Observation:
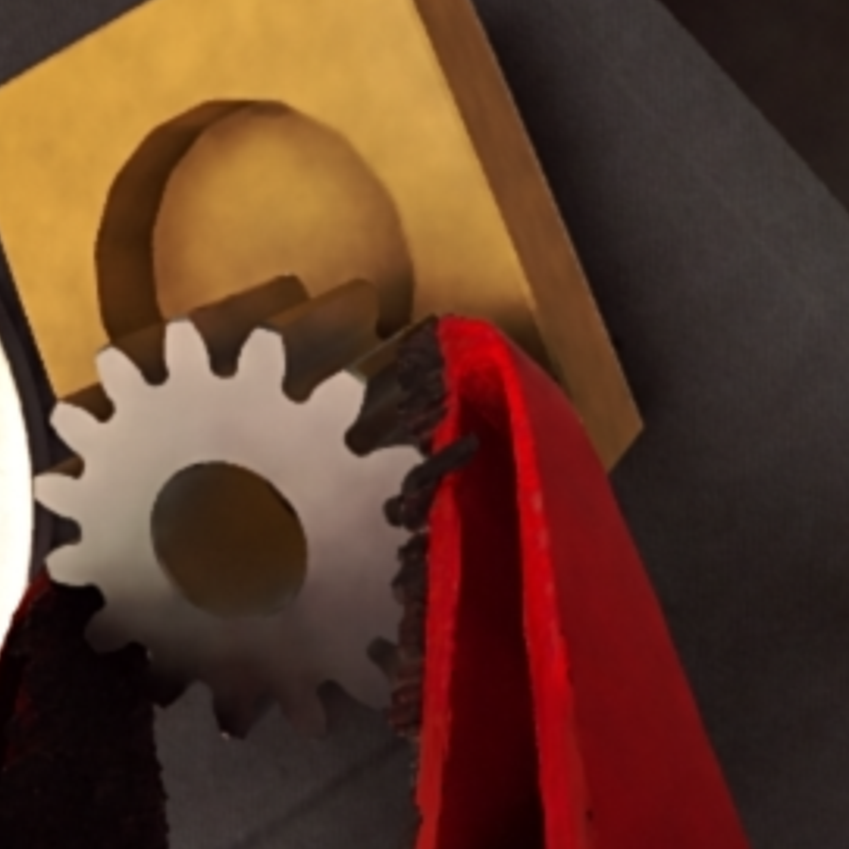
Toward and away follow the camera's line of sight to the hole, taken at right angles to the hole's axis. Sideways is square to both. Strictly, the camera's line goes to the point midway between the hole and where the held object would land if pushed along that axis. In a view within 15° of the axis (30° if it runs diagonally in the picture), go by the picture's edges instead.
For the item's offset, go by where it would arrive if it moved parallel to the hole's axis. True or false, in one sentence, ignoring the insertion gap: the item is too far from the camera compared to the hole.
False, it is not too far from the camera.
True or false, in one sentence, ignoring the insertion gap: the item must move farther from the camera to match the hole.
True, it must move farther from the camera.
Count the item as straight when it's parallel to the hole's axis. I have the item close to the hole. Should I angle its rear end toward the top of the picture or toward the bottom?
Top
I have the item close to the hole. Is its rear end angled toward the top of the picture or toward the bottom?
Bottom
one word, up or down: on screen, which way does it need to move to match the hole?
up
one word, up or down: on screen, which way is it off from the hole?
down
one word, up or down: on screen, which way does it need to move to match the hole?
up
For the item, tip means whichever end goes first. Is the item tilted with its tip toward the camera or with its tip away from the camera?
It's tilted 4° with its tip away from the camera.
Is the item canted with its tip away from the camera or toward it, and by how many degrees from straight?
Tip away from the camera, 4°
